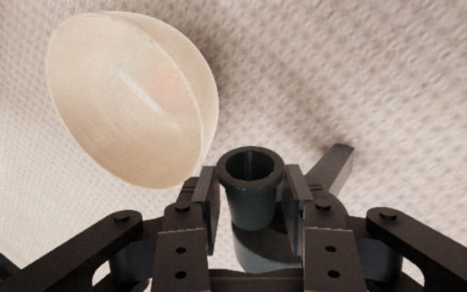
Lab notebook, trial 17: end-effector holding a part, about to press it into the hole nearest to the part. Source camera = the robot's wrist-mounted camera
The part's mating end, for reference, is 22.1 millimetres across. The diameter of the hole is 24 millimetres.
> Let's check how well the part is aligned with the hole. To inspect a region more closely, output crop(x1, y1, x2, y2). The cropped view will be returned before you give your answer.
crop(150, 62, 380, 292)
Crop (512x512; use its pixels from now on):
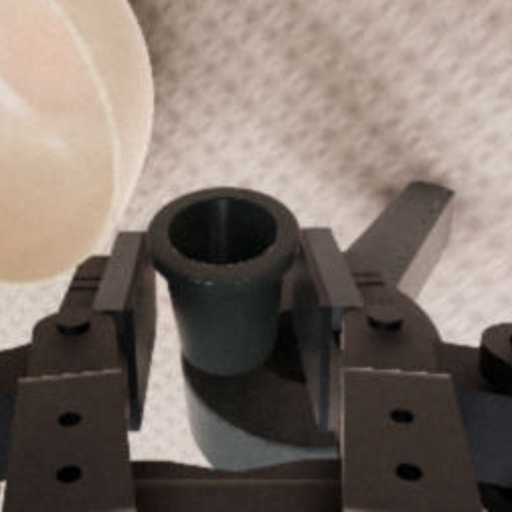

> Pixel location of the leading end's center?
[227, 342]

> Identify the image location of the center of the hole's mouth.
[309, 343]

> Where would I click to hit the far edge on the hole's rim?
[306, 307]

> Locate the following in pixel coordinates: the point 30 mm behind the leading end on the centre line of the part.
[222, 230]

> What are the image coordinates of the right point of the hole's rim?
[365, 342]

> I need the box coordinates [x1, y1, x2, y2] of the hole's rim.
[255, 307, 365, 384]

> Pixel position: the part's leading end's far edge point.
[228, 308]

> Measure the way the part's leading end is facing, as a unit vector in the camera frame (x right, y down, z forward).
[0.06, 0.82, 0.56]

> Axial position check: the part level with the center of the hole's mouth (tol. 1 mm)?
No

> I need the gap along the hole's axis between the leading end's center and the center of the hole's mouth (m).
0.0057 m

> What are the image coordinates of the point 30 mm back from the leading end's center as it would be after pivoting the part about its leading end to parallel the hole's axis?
[218, 227]

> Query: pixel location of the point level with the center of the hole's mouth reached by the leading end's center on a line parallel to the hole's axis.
[229, 361]

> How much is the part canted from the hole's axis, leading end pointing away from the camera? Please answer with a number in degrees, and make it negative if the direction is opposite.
2.4

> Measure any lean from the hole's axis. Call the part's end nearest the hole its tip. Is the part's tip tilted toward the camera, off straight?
No.

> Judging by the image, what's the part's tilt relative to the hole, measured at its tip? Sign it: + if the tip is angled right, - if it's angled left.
-1.6°

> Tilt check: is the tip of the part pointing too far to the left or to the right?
left

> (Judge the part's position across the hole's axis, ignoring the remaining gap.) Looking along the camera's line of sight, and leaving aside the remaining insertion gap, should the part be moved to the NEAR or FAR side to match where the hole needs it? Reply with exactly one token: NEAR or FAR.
FAR
